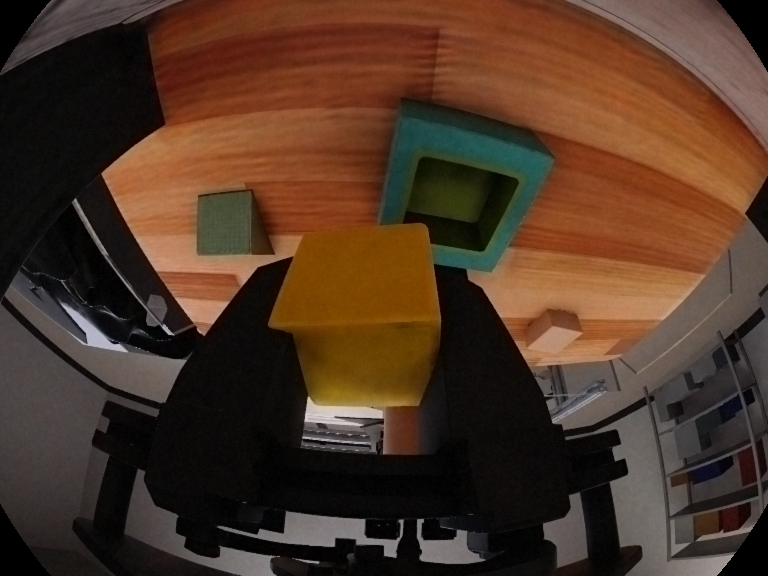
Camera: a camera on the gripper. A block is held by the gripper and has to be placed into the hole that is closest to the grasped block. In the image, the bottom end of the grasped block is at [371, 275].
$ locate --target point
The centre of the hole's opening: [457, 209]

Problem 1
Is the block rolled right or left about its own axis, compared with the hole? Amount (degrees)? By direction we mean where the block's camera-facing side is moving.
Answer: 16° left
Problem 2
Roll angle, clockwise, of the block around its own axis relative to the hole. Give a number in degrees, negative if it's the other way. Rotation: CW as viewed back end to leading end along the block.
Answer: -16
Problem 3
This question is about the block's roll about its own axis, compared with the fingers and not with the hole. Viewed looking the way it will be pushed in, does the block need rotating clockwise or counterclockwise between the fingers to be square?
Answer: clockwise
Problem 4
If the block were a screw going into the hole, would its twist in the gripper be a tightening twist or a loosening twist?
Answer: It would be a loosening twist of 11 degrees.
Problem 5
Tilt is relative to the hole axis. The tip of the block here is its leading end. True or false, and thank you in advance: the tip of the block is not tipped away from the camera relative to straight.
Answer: False
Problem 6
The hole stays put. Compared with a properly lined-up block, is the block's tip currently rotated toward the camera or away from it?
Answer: The tip is rotated 8° away from the camera.
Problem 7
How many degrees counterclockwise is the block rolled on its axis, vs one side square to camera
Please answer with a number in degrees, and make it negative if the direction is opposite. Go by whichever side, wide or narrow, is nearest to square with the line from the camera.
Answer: +12
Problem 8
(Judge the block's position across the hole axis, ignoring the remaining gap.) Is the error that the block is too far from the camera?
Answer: No
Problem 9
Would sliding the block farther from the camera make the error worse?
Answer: No
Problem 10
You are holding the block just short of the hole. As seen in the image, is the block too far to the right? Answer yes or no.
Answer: No
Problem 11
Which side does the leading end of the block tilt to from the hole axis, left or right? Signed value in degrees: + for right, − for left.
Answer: -1
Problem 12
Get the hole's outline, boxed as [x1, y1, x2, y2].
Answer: [398, 155, 520, 252]
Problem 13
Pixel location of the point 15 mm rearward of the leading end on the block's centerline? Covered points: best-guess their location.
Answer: [367, 319]
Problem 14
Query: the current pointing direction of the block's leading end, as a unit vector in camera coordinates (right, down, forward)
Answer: [0.03, -0.68, 0.73]
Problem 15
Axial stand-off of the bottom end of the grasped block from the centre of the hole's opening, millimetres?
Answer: 31.3 mm
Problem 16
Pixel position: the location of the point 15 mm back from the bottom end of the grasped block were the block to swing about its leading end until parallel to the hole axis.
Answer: [367, 325]
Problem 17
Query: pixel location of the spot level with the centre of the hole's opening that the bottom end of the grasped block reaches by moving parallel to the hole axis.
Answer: [377, 203]
